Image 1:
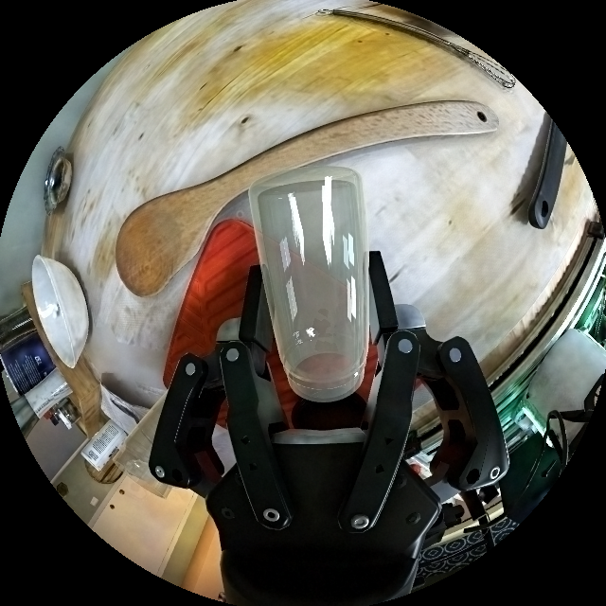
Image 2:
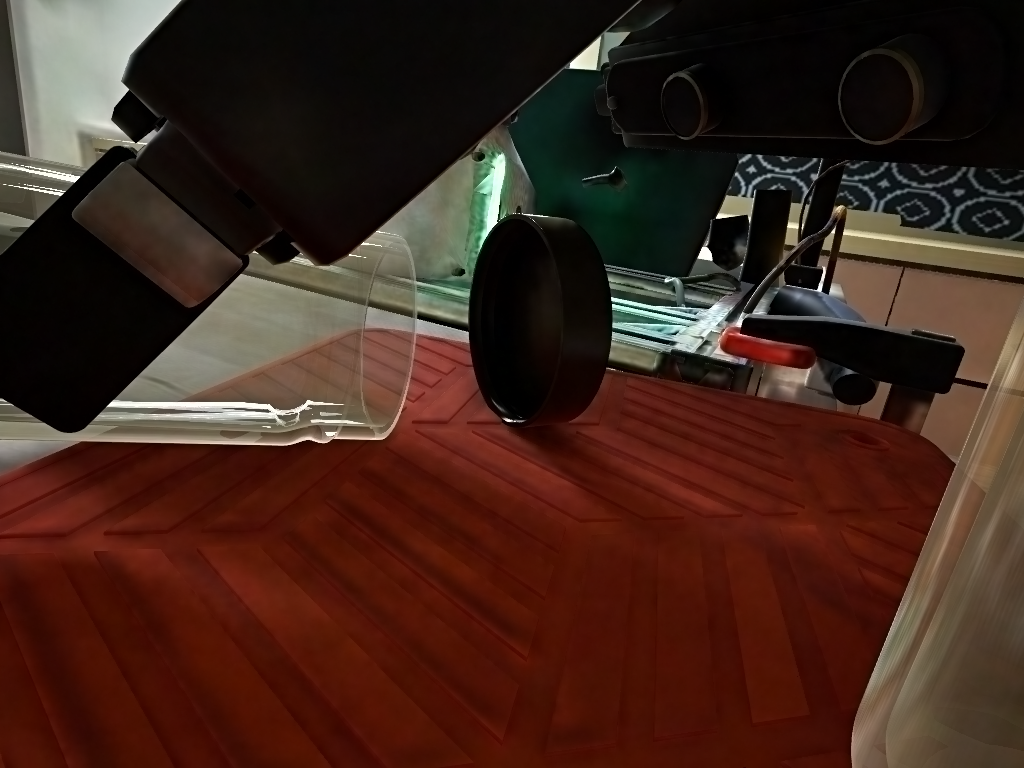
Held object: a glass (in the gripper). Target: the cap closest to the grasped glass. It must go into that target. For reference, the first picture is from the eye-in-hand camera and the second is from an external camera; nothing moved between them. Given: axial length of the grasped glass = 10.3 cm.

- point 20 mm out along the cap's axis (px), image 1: [326, 389]
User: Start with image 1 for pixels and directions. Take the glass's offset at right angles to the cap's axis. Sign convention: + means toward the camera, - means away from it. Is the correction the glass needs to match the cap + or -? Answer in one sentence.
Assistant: The correction is +.
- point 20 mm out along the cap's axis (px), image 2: [429, 322]
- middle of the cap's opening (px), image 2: [508, 322]
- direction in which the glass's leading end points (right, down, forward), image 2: [0.89, 0.07, 0.46]
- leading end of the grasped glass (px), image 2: [384, 338]
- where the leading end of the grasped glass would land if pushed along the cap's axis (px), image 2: [507, 336]
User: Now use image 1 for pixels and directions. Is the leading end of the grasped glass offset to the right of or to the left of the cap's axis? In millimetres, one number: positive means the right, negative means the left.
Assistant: 0.4
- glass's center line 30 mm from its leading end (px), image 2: [235, 322]
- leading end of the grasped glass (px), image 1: [325, 373]
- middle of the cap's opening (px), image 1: [329, 411]
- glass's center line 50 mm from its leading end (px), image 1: [318, 294]
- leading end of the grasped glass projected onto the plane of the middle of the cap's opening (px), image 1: [329, 407]
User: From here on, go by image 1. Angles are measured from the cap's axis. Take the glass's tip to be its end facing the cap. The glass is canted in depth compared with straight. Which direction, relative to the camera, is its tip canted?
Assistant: Away from the camera
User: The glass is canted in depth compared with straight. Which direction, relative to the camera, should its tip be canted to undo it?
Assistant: Toward the camera
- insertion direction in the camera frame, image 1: [0.14, 0.94, 0.30]
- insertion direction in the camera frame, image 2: [0.89, -0.05, 0.45]
